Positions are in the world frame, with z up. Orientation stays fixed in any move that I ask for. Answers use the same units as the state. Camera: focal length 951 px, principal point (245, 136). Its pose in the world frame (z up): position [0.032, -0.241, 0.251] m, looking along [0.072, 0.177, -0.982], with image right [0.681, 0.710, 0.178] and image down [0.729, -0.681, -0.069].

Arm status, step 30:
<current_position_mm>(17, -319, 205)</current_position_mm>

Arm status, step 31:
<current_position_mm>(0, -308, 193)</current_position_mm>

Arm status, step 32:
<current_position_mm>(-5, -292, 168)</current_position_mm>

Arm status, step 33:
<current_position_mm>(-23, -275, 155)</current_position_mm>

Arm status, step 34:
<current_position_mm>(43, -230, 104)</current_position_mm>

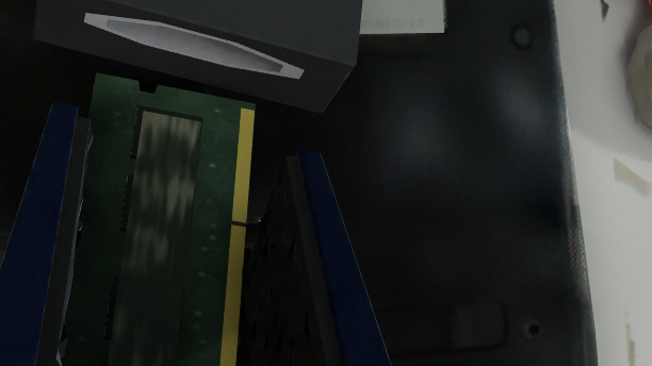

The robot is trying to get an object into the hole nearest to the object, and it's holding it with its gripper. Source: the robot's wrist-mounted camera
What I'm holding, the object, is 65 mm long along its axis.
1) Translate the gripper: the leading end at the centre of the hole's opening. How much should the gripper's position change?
(-4, 8, -2)

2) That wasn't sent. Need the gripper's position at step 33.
(-23, -275, 155)
